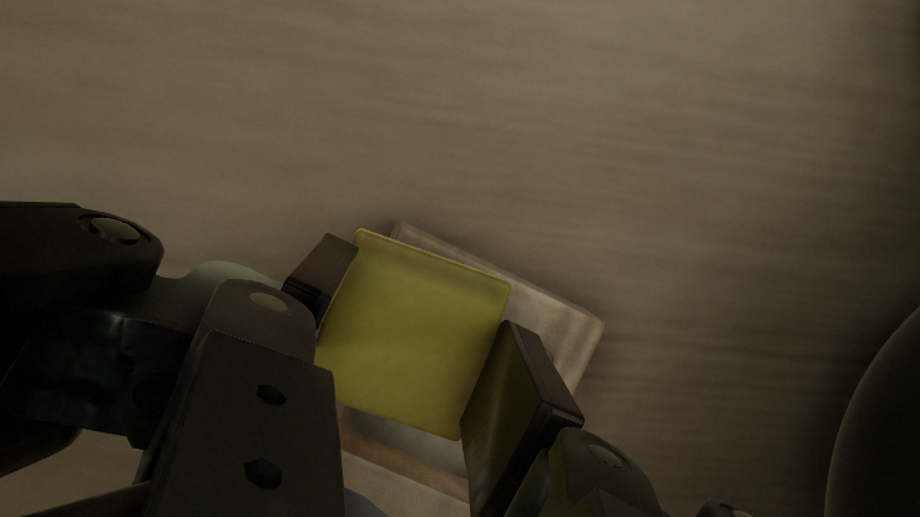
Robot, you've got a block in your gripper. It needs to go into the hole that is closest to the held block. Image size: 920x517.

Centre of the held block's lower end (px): (405, 325)
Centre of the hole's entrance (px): (446, 399)
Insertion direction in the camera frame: [-0.12, -0.02, 0.99]
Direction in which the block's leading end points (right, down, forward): [-0.11, 0.06, 0.99]
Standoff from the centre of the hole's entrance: 10 mm
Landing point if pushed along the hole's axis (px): (402, 312)

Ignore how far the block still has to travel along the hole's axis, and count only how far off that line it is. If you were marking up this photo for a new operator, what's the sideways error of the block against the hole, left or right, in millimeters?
Left, 4 mm

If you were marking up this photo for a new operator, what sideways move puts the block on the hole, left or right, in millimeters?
Right, 4 mm

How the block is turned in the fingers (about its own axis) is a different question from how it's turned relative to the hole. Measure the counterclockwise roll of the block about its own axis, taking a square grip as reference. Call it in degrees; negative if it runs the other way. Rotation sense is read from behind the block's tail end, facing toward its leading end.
6

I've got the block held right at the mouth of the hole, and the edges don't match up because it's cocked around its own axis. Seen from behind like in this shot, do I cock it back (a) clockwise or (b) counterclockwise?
a

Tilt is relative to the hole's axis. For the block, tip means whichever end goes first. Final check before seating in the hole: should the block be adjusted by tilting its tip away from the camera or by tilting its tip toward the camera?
It should be adjusted by tilting its tip 5° toward the camera.

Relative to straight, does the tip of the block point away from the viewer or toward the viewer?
away

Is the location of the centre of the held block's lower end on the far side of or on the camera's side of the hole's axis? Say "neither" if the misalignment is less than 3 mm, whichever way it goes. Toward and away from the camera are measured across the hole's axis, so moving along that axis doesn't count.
Camera's side

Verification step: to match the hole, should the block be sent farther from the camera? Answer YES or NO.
YES
